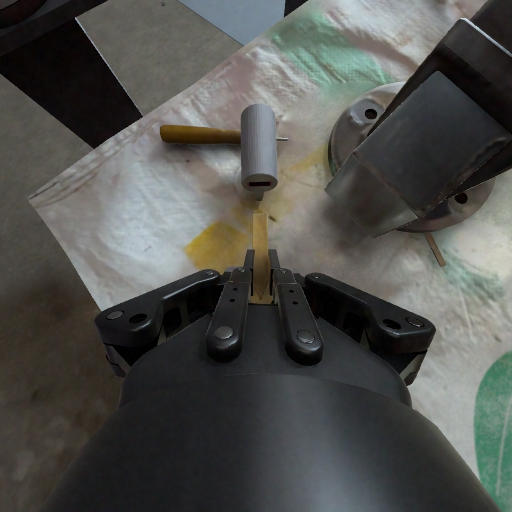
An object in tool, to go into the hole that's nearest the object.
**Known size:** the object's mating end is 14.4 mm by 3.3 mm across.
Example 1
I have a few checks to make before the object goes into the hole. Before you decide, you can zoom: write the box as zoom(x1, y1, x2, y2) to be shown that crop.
zoom(210, 160, 330, 280)
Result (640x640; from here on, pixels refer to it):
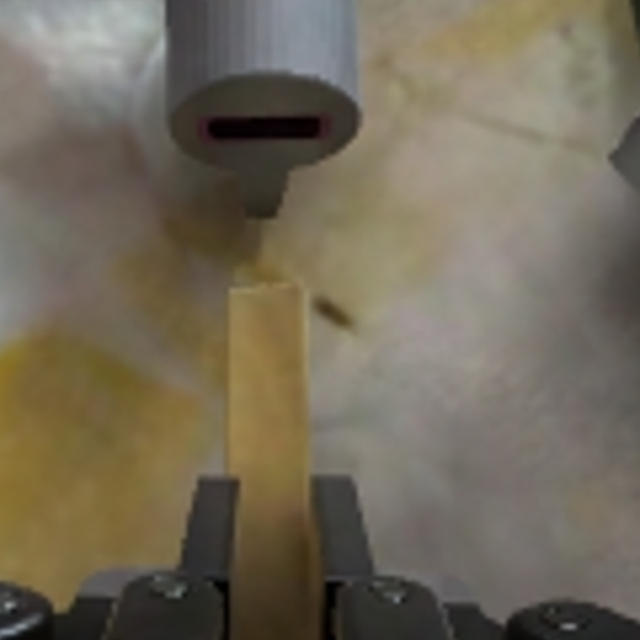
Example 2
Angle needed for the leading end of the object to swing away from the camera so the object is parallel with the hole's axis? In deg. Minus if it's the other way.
-1
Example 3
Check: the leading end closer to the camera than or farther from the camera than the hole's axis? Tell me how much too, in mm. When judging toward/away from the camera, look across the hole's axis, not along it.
farther, 9 mm
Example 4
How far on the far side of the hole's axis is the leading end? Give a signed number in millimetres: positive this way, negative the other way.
+9
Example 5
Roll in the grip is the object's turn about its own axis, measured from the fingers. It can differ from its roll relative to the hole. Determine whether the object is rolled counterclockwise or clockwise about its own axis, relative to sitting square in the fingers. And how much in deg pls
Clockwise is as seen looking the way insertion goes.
Unclear from this view: probably between 5° clockwise and 23° counterclockwise. A closer look or another angle would help.
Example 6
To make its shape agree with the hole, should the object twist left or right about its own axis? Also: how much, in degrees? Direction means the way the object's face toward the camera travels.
Can't tell exactly from this view: somewhere between 6° left and 22° right. A closer look or another angle would help.
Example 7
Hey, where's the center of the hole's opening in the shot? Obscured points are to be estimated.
(264, 128)
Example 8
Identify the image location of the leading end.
(266, 286)
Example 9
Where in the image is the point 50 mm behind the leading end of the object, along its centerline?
(269, 586)
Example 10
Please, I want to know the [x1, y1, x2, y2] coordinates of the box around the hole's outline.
[207, 116, 322, 140]
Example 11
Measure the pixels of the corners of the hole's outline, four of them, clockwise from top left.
(207, 119), (322, 116), (319, 138), (209, 140)
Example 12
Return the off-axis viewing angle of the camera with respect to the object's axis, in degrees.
69°
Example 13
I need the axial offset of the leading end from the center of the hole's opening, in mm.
23 mm
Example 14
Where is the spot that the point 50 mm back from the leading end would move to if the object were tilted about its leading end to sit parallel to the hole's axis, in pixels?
(274, 586)
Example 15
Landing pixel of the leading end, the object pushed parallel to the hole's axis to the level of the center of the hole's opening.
(262, 156)
